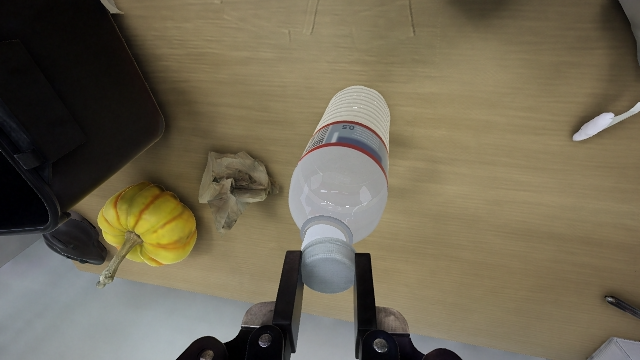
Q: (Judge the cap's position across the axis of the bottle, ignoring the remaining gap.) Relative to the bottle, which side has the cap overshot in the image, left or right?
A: Right
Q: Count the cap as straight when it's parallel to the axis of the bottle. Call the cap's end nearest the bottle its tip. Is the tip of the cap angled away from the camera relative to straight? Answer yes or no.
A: yes
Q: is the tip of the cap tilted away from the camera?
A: yes
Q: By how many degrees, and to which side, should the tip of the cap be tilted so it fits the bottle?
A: 7° to the right
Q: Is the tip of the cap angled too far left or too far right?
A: Too far left
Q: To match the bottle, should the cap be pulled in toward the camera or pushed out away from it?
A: Pushed out
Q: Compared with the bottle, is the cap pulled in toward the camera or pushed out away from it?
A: Pulled in
